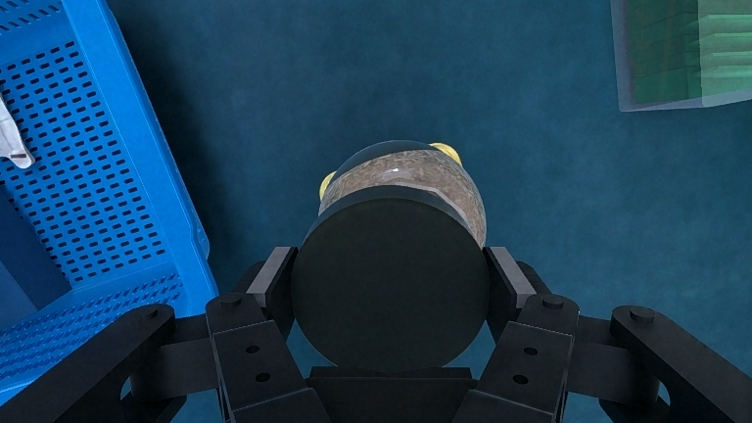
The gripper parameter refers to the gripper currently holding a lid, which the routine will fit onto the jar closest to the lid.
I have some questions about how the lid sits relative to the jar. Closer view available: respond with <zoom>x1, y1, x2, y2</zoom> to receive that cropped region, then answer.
<zoom>260, 110, 550, 400</zoom>
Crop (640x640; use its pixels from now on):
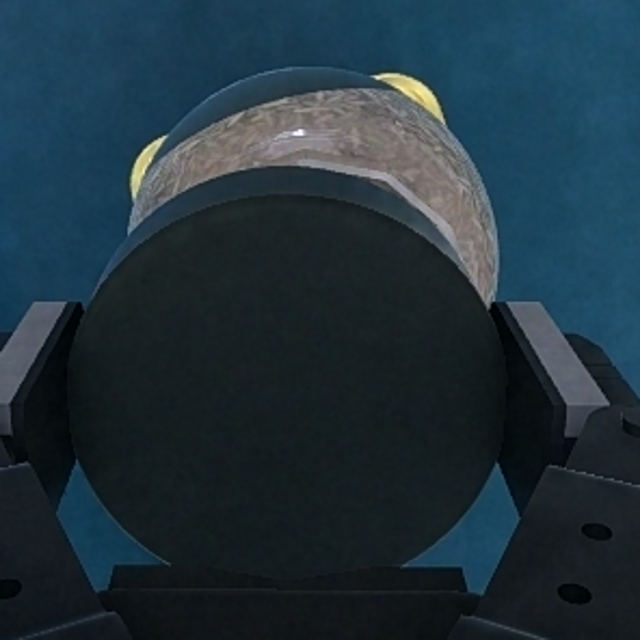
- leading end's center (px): (285, 354)
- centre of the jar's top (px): (318, 314)
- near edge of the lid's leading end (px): (271, 163)
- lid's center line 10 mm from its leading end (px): (285, 382)
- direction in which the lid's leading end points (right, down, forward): [0.02, -0.30, 0.95]
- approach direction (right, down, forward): [0.03, -0.18, 0.98]
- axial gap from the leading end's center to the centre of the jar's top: 21.0 mm

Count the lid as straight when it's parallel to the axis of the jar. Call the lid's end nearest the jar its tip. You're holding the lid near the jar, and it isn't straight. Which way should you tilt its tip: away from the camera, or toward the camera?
away

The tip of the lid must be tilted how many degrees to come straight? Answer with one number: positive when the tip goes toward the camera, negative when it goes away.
-7°

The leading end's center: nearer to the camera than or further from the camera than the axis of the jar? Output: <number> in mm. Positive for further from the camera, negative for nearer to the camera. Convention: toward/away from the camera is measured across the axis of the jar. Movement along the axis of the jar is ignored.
0.4
